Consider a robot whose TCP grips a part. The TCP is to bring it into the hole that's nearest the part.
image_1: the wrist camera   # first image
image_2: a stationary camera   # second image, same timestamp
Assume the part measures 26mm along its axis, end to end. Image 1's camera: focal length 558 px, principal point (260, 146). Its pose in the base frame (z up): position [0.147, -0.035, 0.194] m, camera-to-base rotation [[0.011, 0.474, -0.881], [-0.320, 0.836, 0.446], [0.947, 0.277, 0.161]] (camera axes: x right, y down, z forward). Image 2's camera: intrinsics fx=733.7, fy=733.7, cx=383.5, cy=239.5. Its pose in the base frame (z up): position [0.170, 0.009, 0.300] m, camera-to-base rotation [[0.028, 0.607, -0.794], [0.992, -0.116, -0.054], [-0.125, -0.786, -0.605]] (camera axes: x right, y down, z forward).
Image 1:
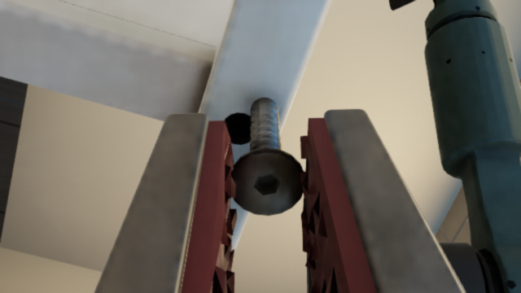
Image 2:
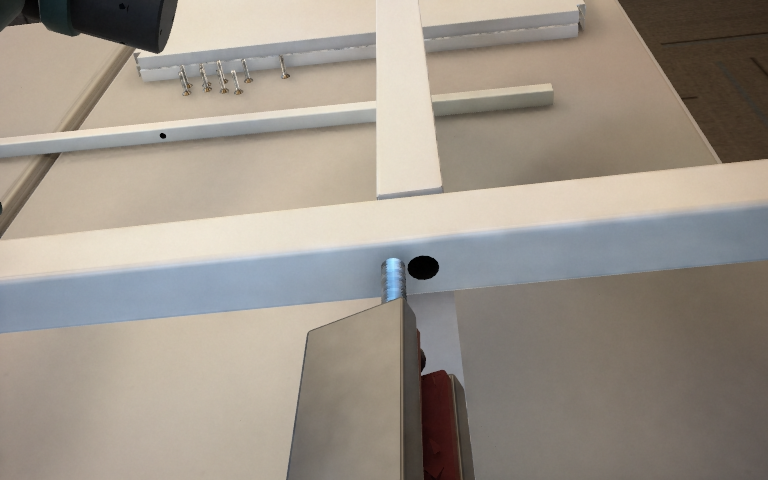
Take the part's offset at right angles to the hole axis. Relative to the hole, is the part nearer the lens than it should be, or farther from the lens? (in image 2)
Nearer
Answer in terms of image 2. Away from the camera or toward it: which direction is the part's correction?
Away from the camera.
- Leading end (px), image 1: (264, 108)
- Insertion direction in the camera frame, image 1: [-0.02, -0.46, 0.89]
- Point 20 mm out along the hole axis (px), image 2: (429, 339)
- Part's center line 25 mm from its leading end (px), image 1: (266, 181)
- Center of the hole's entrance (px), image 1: (239, 128)
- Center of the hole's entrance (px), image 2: (423, 267)
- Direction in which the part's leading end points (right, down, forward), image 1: [-0.01, -0.45, 0.89]
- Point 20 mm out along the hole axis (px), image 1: (236, 186)
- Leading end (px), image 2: (393, 265)
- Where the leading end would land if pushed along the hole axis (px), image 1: (264, 105)
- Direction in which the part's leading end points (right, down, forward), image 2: [-0.01, -0.62, 0.79]
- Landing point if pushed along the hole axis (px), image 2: (393, 260)
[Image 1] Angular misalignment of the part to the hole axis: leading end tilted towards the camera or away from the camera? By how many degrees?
0°
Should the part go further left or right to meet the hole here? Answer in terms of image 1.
left
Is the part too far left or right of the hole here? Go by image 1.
right
